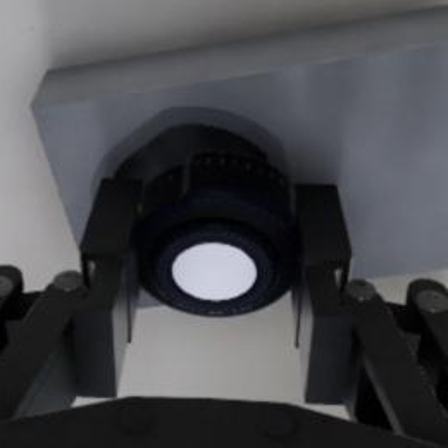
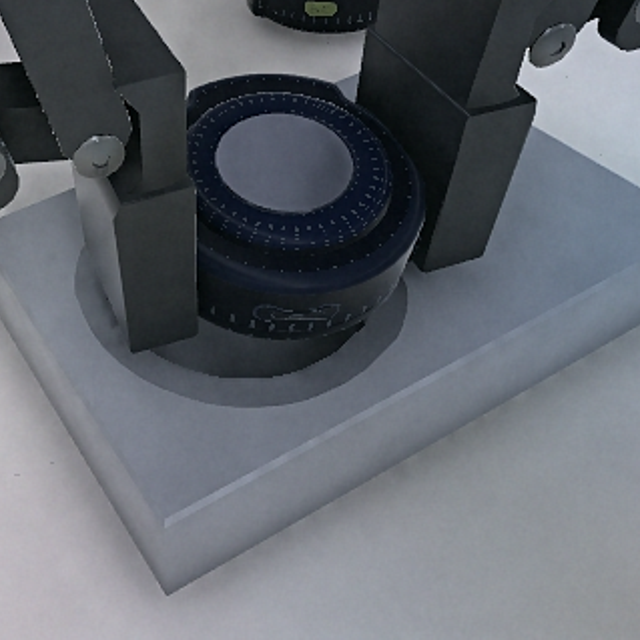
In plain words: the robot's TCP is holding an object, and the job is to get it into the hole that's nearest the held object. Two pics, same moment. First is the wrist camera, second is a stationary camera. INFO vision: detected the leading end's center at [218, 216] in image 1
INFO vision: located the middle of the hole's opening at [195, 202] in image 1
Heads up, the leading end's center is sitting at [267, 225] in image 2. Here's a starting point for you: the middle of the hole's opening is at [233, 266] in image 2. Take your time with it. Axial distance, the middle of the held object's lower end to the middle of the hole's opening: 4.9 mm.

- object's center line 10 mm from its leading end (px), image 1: [216, 259]
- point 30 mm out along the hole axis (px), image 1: [186, 317]
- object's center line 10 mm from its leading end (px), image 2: [279, 167]
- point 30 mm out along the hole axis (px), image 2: [244, 45]
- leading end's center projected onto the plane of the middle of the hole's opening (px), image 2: [265, 255]
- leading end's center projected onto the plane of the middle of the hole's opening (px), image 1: [218, 200]
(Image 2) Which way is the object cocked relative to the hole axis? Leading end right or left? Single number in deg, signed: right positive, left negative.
-4
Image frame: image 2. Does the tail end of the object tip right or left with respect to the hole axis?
right
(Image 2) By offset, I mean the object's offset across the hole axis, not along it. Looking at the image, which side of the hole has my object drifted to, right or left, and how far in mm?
Right, 3.6 mm
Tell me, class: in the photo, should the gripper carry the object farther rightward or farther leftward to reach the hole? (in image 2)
It should carry it farther leftward.
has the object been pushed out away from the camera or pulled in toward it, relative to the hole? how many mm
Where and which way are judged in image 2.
pushed out away from the camera, 2.3 mm
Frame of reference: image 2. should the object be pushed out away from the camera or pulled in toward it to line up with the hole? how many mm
pulled in toward the camera, 2.3 mm
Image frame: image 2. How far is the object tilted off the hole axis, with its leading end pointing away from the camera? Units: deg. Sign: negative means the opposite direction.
+8
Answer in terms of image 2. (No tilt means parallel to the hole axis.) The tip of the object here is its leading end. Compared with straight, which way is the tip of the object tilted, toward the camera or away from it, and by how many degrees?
Away from the camera, 8°
